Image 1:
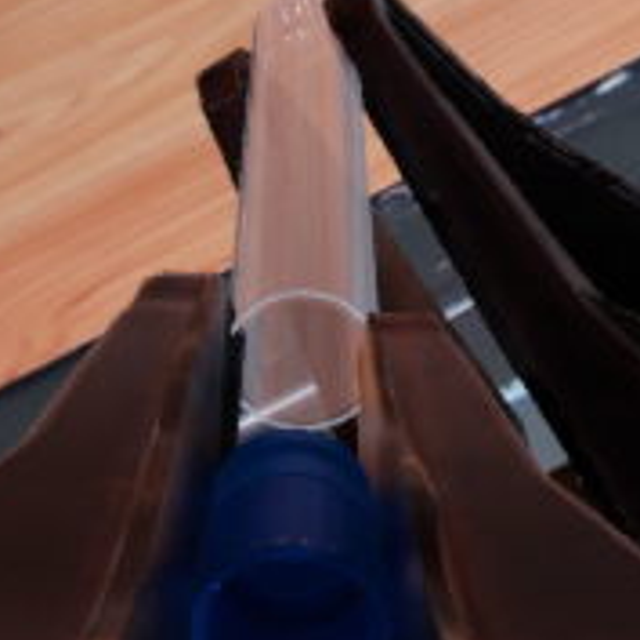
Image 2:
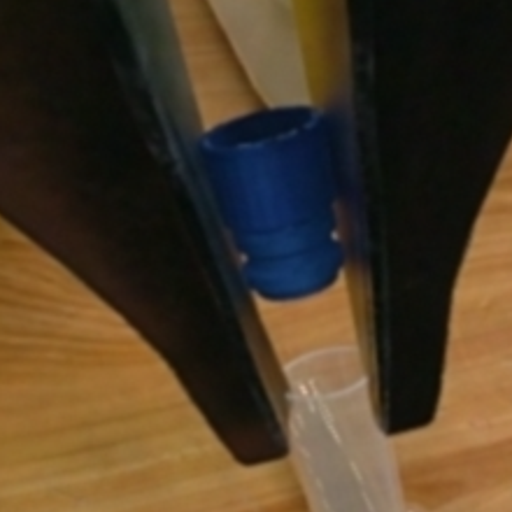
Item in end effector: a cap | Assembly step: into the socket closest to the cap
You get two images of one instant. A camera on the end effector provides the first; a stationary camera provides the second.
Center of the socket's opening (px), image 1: (302, 362)
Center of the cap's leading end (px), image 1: (292, 483)
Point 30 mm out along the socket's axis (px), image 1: (300, 607)
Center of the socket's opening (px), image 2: (325, 372)
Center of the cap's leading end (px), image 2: (298, 283)
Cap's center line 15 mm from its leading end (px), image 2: (264, 143)
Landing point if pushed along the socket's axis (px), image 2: (322, 383)
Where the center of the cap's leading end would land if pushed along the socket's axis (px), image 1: (294, 392)
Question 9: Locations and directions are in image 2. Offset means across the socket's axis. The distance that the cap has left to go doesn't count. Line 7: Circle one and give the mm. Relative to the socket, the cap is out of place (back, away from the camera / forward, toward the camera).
Forward, toward the camera, 3 mm
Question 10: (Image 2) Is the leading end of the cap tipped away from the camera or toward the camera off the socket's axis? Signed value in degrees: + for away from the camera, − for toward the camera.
0
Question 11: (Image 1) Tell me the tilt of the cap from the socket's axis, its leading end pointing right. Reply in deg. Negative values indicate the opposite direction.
0
